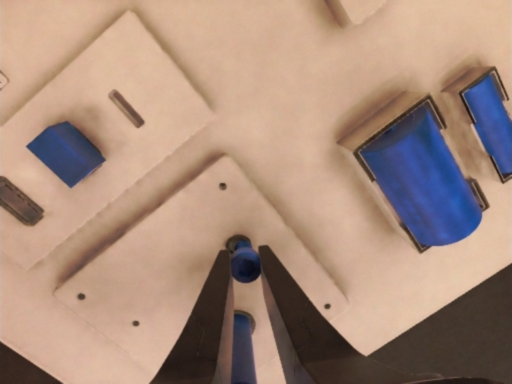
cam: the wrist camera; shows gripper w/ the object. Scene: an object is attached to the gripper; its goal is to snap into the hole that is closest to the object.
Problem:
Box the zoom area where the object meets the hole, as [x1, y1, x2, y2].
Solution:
[180, 210, 280, 310]
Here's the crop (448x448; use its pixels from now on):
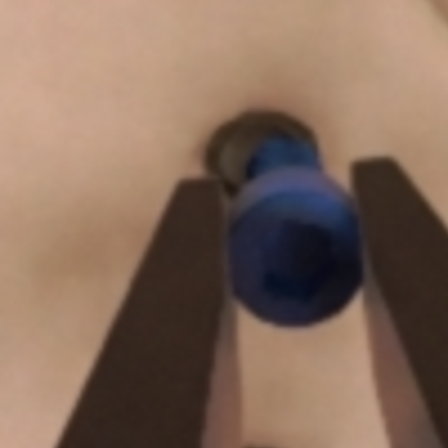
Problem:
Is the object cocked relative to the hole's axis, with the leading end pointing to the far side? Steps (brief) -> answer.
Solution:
If it were straight, the object would be seen about 30° from end-on
It's seen about 16° from end-on
Its back end leans 30 - 16 = 14° to the near side, so its leading end points to the far side
So: Yes
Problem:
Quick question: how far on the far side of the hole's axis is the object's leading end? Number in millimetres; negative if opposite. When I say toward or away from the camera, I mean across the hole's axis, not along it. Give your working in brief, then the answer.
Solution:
Leading end at (284, 172), hole at (261, 160)
Gap along the axis ≈ 3.4 mm
Pushed straight in, it lands at (282, 157)
Its miss has a component of 0.7 px to the near side
Scale that way ≈ 8.05 px/mm
Offset = 0.7 / 8.05 = 0.1 mm
So: -0.1
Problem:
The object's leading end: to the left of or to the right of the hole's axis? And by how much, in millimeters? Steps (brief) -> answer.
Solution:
Leading end at (284, 172), hole at (261, 160)
Gap along the axis ≈ 3.4 mm
Pushed straight in, it lands at (282, 157)
Its miss has a component of 20.6 px right
Scale that way ≈ 9.12 px/mm
Offset = 20.6 / 9.12 = 2.3 mm
So: 2.3 mm right
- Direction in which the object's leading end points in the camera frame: [-0.08, -0.10, 0.99]
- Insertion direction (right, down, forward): [-0.10, -0.33, 0.94]
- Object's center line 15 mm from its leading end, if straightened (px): (294, 249)
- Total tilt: 14°
